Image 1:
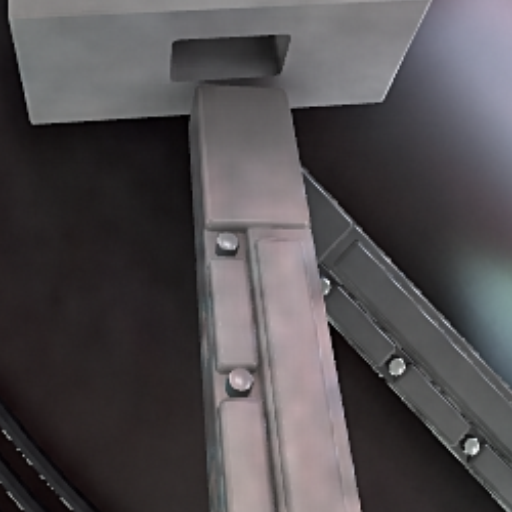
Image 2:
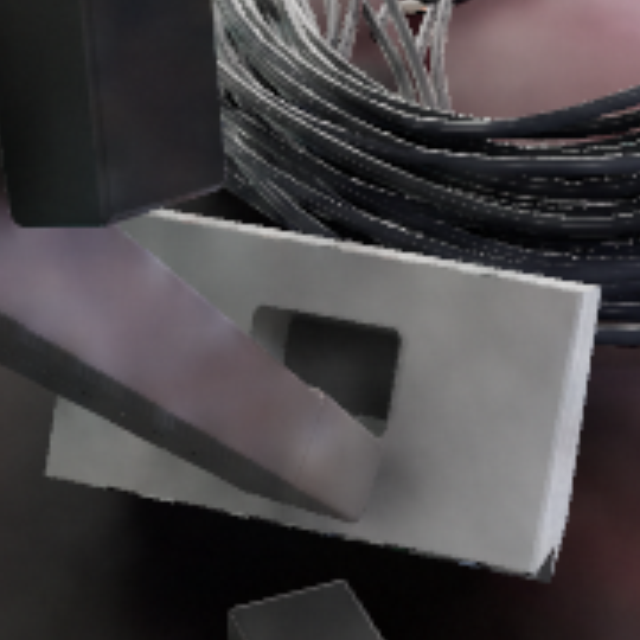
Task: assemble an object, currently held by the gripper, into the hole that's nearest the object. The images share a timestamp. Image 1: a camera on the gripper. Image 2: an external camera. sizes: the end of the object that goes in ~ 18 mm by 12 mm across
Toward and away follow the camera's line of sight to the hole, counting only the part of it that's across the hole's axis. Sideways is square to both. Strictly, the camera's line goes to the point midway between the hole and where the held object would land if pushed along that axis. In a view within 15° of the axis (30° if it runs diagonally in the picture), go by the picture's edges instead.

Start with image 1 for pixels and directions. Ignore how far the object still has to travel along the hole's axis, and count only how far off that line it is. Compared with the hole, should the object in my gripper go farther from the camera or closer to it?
It should go closer to the camera.

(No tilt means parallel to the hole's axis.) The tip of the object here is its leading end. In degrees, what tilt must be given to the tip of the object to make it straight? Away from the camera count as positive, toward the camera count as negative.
-18°

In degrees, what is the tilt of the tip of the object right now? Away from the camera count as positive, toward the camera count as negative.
+18°

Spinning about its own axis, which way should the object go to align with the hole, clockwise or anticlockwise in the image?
It should go anticlockwise.

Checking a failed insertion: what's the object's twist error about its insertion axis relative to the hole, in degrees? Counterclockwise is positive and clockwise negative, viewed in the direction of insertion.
-5°
